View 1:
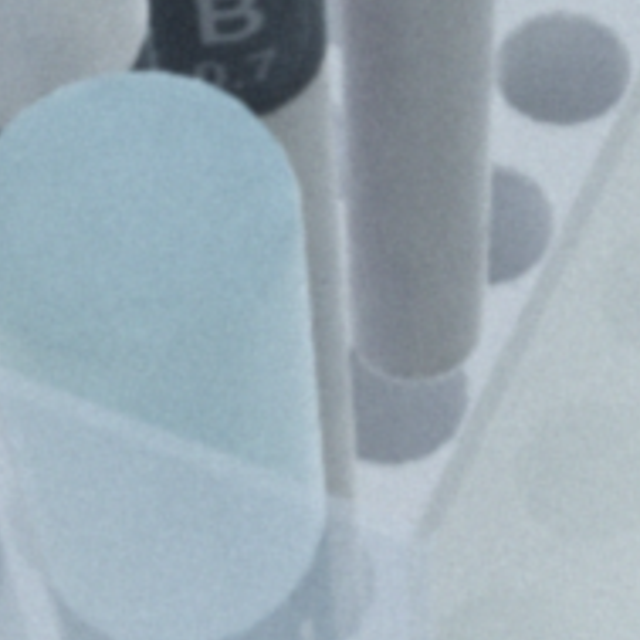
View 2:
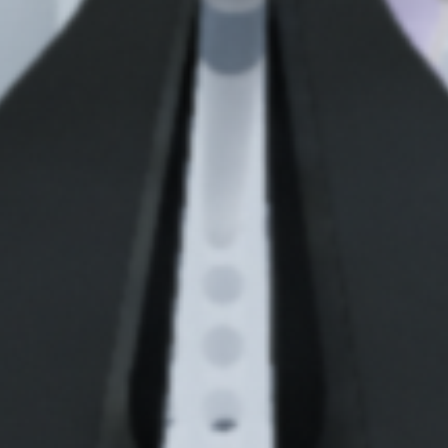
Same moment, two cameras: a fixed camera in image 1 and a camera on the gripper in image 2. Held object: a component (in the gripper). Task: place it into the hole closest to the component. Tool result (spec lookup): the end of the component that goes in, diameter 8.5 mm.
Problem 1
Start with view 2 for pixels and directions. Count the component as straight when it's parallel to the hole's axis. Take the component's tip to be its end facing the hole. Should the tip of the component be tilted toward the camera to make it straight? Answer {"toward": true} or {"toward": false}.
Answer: {"toward": true}

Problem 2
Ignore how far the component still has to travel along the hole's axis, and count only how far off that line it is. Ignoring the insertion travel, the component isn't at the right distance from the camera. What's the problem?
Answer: It's too close to the camera.

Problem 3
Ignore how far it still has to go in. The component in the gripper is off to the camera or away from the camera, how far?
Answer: To the camera, 2.8 mm.
